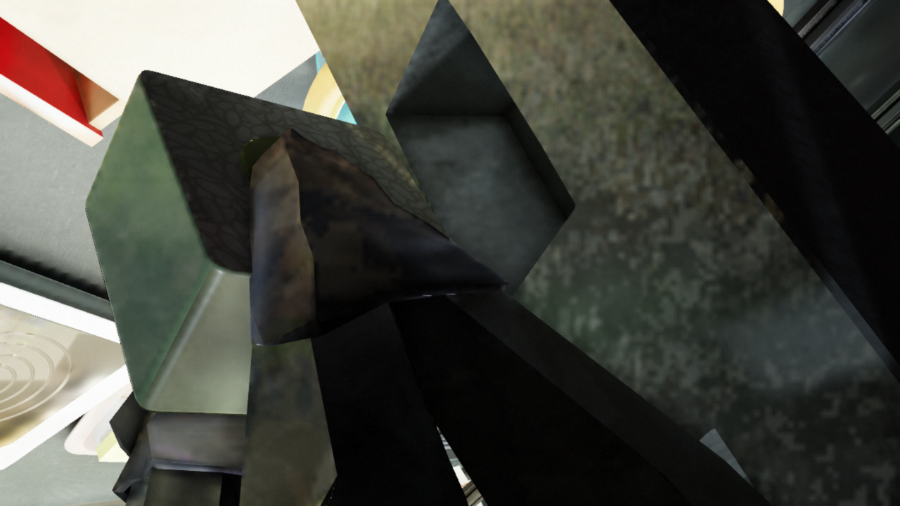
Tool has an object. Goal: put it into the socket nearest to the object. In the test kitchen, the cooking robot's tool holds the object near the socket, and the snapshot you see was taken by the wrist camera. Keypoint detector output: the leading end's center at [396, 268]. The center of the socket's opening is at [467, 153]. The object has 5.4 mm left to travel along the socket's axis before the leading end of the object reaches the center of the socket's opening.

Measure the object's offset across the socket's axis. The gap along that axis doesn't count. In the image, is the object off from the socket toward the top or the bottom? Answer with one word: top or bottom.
bottom
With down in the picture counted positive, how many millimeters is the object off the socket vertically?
15.0 mm
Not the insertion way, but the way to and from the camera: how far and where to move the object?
11.1 mm closer to the camera
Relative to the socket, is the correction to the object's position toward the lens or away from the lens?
Toward the lens
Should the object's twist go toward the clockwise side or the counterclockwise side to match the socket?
clockwise
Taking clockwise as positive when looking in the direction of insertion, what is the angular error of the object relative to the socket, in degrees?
-9°
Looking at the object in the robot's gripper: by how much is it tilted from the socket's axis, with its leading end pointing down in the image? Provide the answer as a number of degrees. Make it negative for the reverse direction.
12
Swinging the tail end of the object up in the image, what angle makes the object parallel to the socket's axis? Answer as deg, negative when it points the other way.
-12
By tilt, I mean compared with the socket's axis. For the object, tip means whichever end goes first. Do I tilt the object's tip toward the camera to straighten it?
Yes.
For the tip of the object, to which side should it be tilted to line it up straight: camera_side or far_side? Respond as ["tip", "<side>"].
["tip", "camera_side"]
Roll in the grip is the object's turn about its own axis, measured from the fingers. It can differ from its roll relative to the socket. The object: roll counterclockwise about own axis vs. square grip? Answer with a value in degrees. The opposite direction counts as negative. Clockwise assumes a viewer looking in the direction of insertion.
10
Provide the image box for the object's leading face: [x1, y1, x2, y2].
[320, 131, 494, 420]
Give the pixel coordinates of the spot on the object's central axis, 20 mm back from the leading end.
[269, 248]
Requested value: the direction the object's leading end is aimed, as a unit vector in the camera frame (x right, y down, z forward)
[0.77, 0.13, 0.63]
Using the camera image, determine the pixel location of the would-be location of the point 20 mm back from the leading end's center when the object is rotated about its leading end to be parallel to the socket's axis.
[261, 280]
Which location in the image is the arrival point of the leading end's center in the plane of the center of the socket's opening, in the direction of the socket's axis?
[429, 265]
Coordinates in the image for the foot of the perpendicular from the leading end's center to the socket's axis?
[433, 154]
